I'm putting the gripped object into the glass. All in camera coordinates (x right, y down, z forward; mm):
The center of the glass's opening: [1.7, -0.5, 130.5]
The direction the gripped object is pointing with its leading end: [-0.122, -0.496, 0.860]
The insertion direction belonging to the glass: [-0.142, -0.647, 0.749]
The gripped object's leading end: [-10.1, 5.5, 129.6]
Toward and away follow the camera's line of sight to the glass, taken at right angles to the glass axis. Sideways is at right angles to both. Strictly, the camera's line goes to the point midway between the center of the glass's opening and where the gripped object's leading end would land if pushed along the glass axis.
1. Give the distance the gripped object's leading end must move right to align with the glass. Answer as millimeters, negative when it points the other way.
12.7
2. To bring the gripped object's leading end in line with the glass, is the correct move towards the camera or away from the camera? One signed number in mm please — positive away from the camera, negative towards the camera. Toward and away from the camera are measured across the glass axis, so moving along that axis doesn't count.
-2.6
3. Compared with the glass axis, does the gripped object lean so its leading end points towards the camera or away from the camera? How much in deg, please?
11 degrees away
